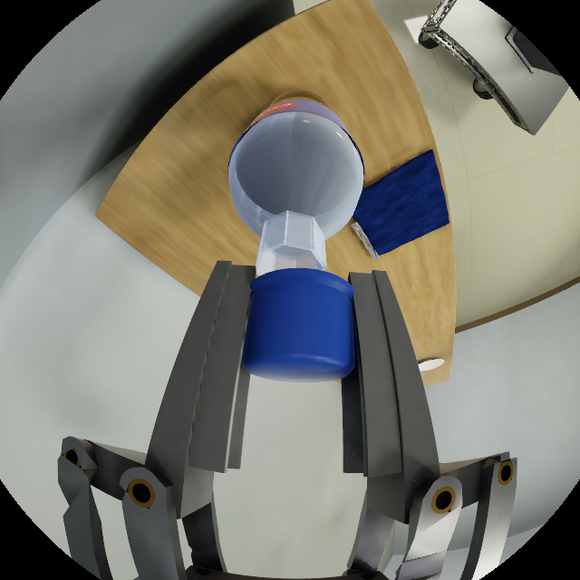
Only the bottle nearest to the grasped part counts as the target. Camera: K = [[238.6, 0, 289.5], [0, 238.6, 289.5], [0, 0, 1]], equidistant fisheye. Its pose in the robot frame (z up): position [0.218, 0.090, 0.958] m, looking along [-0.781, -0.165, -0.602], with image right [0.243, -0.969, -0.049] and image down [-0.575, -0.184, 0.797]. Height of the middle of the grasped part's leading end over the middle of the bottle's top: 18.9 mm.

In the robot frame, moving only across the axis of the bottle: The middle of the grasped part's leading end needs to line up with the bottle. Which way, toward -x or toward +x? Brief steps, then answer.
Move to the right ≈ -4.3 mm, along [0.23, -0.97, 0.00]
Move further from the camera ≈ 7.0 mm, along [-0.97, -0.23, 0.00]
x: -4.3 × 0.23 + 7.0 × -0.97 = -7.8 mm
Answer: -x
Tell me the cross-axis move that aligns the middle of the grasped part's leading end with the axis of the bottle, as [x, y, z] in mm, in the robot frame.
[-7.8, 2.6, 0.0]
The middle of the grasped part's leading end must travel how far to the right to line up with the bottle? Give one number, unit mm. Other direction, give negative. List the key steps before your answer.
Leading end at (300,300), bottle at (289,269)
Gap along the axis ≈ 18.9 mm
Pushed straight on, it lands at (301,257)
Its miss has a component of 11.8 px to the right
Scale that way ≈ 2.71 px/mm
Offset = 11.8 / 2.71 = 4.4 mm
Answer: -4.4
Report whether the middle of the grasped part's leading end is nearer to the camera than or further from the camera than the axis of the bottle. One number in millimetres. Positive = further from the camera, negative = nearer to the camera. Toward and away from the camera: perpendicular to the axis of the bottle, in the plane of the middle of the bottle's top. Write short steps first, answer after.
Leading end at (300,300), bottle at (289,269)
Gap along the axis ≈ 18.9 mm
Pushed straight on, it lands at (301,257)
Its miss has a component of 13.0 px nearer to the camera
Scale that way ≈ 1.86 px/mm
Offset = 13.0 / 1.86 = 7.0 mm
Answer: -7.0
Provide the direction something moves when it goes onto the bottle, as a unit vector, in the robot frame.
[0.00, 0.00, -1.00]
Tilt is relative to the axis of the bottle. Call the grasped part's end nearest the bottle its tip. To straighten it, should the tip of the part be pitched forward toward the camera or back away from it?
The tip should be pitched back away from the camera.
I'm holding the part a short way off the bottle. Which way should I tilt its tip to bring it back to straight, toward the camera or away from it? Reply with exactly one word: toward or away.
away
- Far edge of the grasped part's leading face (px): (298,322)
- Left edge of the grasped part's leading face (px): (246,297)
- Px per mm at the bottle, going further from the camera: 1.8
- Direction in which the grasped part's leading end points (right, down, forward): [0.05, -0.86, 0.51]
